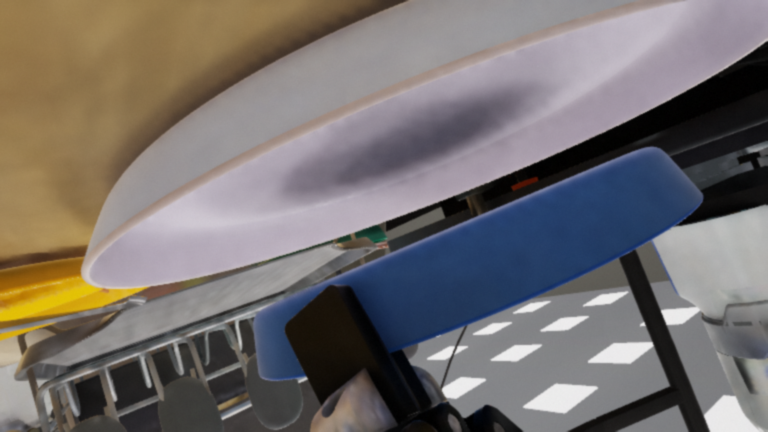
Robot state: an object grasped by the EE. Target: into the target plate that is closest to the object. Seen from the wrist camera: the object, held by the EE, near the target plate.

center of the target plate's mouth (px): [425, 180]
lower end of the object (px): [444, 230]
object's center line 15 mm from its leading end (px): [457, 262]
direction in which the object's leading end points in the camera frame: [-0.39, -0.92, 0.07]
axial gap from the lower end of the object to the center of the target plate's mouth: 21.5 mm
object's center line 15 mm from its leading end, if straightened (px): [456, 263]
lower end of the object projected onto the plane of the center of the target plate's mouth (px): [426, 184]
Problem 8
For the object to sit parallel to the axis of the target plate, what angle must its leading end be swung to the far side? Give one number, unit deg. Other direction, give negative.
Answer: 1
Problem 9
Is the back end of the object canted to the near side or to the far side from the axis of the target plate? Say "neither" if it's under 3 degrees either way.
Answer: neither
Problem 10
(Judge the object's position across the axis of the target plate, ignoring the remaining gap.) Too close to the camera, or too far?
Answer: Too far.
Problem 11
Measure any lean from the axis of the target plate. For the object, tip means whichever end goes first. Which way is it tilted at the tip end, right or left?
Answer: left
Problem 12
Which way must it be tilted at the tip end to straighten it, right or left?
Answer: right
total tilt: 3 degrees
